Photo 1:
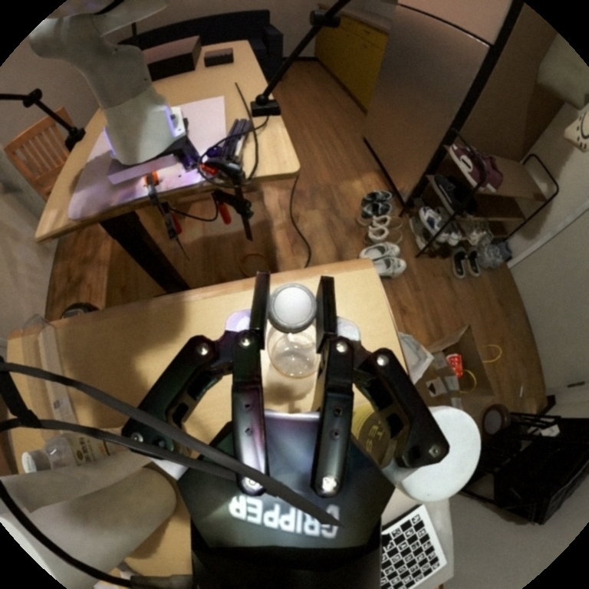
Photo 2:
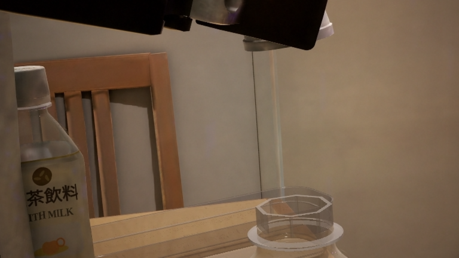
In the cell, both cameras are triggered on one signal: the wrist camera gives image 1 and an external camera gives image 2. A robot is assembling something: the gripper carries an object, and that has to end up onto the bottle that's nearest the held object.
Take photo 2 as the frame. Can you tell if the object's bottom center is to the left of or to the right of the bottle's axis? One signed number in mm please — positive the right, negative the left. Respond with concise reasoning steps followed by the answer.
Bottom at (288, 41), bottle at (293, 204)
Gap along the axis ≈ 52.1 mm
Pushed straight on, it lands at (297, 195)
Its miss has a component of 4.8 px to the right
Scale that way ≈ 3.02 px/mm
Offset = 4.8 / 3.02 = 1.6 mm
So: 1.6
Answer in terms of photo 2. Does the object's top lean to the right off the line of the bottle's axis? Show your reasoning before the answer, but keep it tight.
Bottom at (288, 41)
10 mm back along its center line: (282, 11)
If it were straight, that would be at (287, 11)
The difference has a component of 4.5 px to the left
At about 3.08 px/mm, that's 4.5 / 3.08 = 1.5 mm
Its top leans asin(1.5 / 10) = 9° that way, so its bottom points to the right
So: no
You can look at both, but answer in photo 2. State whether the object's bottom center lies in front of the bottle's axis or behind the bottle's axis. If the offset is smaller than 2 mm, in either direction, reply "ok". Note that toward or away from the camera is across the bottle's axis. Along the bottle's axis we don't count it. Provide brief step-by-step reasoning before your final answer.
Photo 2: bottom at (288, 41), bottle at (293, 204)
Photo 1: bottom at (291, 308), bottle at (303, 331)
Let g be the gap along the axis, d the offset away from photo 2's camera, and s the offset to the right in photo 2
s ≈ 1.6 mm
In photo 2 it looks 53.2 mm out along the axis: 0.96 g + 0.28 d = 53.2
In photo 1 it looks -11.3 mm across the axis (right is positive): -0.94 d - 0.35 s = -11.3
Solving: g = 52.1 mm, d = 11.4 mm
So: behind
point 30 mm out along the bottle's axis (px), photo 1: (307, 321)
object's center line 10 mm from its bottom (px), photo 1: (292, 306)
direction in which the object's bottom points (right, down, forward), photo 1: [-0.07, 0.21, 0.97]
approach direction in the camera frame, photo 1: [-0.05, 0.36, 0.93]
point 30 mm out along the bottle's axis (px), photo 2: (288, 114)
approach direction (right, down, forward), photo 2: [0.07, 0.98, 0.20]
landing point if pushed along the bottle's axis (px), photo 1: (289, 329)
